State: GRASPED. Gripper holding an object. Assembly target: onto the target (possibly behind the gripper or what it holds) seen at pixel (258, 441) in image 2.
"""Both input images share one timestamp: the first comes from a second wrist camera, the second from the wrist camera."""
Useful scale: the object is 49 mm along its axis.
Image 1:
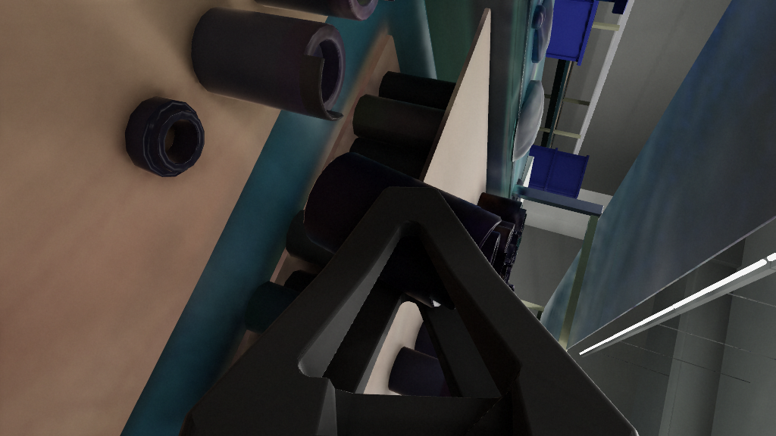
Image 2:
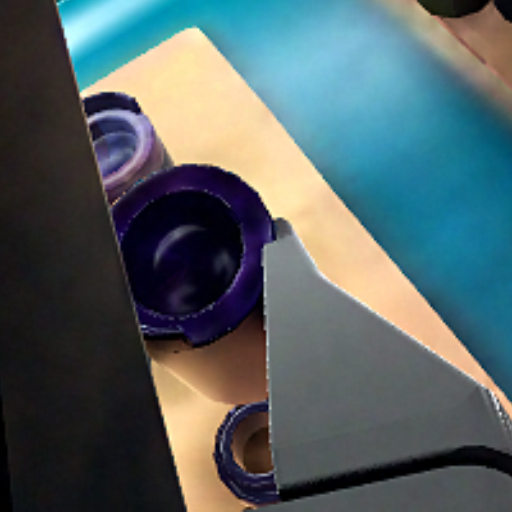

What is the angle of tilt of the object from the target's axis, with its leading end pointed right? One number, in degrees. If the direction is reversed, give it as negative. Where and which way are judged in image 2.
-3.0
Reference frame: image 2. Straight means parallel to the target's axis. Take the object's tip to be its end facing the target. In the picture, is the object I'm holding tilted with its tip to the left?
Yes
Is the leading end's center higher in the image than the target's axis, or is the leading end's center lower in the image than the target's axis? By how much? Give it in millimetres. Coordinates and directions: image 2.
Higher, 4.8 mm
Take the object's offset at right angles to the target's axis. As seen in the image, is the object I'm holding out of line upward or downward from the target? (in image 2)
upward
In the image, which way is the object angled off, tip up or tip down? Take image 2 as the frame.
Tip up
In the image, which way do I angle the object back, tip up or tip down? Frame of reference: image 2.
Tip down
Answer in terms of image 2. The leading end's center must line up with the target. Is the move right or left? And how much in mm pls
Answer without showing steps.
Left, 10.2 mm
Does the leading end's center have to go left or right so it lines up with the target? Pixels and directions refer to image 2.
Left
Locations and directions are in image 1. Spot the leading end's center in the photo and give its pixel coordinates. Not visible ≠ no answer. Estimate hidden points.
[335, 197]
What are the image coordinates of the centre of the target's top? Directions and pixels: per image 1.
[182, 142]
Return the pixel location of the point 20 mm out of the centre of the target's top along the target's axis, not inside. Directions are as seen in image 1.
[234, 156]
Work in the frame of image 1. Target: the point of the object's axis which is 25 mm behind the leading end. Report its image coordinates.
[403, 231]
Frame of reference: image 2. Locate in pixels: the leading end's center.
[240, 323]
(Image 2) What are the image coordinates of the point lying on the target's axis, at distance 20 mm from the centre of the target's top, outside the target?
[235, 411]
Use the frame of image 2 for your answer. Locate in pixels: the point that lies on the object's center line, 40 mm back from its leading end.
[185, 257]
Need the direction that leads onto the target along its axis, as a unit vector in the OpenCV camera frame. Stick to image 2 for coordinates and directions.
[0.28, 0.66, 0.70]
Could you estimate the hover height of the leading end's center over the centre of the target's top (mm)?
51.5 mm
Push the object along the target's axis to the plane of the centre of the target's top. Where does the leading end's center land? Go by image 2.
[299, 416]
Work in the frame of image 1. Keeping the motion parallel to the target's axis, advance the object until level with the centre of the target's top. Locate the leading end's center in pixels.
[201, 160]
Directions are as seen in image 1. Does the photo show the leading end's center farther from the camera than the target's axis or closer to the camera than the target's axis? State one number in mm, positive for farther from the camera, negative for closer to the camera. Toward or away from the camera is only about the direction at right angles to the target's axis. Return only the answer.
10.5
